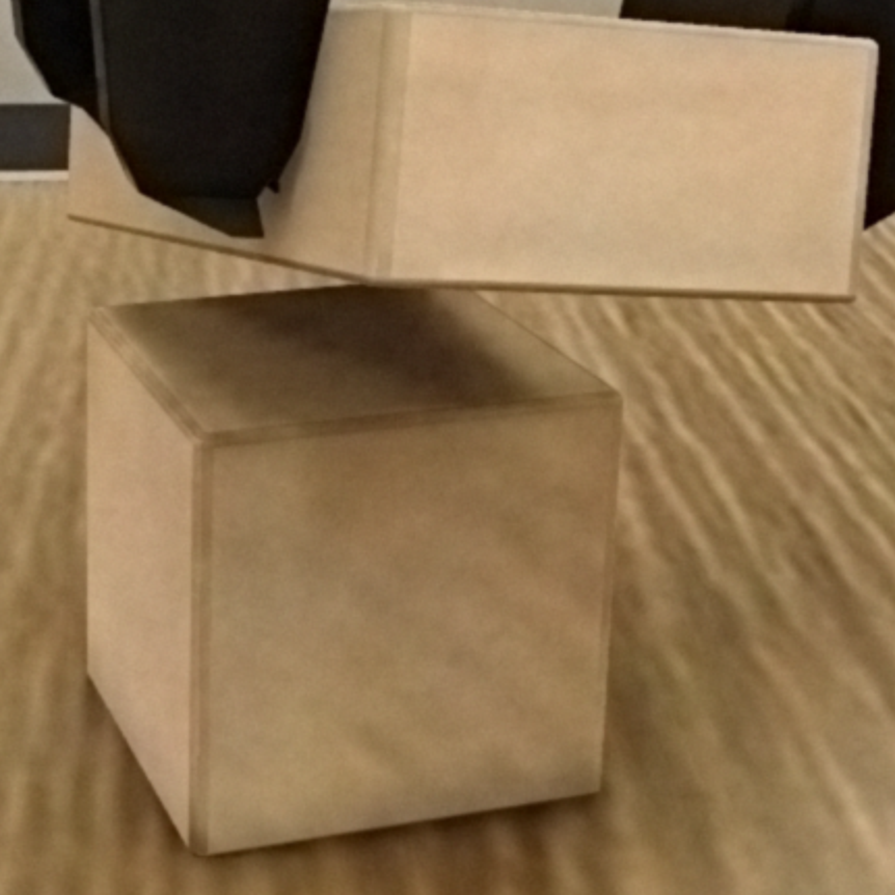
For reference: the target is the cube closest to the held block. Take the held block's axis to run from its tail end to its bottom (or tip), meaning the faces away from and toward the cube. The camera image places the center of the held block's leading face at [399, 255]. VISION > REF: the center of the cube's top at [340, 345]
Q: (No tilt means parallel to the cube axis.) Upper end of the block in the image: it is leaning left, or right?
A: right
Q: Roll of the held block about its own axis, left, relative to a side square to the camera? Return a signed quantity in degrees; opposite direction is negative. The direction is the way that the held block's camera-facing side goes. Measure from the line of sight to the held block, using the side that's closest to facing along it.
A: -23
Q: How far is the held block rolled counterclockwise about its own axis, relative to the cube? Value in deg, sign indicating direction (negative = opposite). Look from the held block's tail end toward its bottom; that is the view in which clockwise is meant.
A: 2
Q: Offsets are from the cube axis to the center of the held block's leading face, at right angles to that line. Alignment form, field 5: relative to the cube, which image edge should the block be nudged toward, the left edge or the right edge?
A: Left edge
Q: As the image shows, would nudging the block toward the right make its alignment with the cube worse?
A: Yes
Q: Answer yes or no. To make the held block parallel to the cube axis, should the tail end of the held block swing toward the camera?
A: yes
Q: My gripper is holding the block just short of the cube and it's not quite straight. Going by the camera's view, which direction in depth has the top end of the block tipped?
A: Away from the camera
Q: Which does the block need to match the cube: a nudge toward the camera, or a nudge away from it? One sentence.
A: It needs a nudge away from the camera.
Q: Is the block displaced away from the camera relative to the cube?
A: No
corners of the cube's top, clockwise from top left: [80, 304], [455, 270], [633, 392], [195, 439]
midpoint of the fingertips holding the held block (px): [450, 194]
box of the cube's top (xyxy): [80, 270, 633, 439]
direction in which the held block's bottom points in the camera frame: [-0.06, 0.99, 0.15]
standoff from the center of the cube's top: 8.7 mm
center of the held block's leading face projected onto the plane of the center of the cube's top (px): [397, 385]
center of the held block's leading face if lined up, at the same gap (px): [341, 222]
